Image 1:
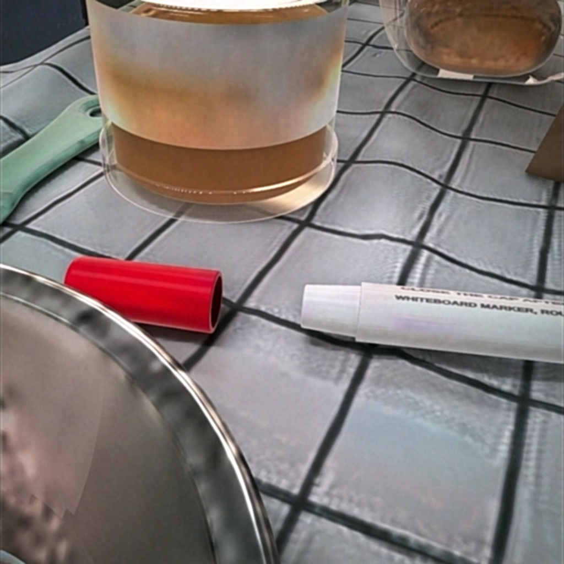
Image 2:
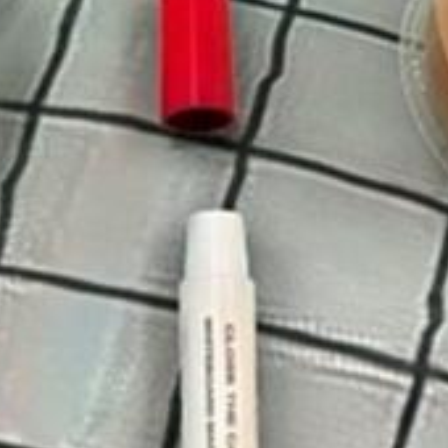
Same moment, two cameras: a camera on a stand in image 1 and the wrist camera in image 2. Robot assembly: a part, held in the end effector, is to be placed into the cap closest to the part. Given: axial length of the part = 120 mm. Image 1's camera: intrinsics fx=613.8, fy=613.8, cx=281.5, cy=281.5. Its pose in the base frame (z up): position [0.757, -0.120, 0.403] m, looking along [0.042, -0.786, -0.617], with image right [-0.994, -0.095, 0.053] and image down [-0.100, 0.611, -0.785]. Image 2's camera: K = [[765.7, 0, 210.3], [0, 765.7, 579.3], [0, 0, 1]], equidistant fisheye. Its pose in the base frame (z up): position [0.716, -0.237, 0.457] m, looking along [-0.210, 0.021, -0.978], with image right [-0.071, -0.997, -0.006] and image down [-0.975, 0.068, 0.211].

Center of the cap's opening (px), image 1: [216, 301]
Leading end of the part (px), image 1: [303, 305]
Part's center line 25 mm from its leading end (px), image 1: [402, 316]
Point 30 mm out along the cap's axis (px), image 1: [334, 317]
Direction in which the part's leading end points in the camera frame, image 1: [-0.99, -0.10, 0.11]
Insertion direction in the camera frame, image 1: [-0.99, -0.12, 0.07]
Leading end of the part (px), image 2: [215, 217]
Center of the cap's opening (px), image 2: [198, 120]
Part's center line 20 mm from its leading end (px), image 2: [217, 311]
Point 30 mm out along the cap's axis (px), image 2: [203, 255]
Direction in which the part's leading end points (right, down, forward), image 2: [-0.02, -0.99, -0.17]
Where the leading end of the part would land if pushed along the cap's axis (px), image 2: [211, 120]
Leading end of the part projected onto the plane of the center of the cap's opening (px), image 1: [218, 295]
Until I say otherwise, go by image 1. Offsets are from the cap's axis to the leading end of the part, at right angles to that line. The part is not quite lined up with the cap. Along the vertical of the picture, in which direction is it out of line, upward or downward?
Upward
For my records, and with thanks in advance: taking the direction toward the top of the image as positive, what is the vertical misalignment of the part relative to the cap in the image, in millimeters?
+1.8 mm
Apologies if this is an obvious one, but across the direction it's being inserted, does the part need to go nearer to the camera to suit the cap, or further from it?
nearer
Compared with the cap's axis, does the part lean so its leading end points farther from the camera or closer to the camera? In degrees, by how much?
2.2 deg farther
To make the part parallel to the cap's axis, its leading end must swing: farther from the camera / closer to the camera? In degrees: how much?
2.2 deg closer
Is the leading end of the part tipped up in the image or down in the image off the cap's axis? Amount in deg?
1.5 deg down
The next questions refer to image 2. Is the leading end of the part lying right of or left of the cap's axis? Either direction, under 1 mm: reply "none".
Right
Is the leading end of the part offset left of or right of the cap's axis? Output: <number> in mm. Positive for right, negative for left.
2.7
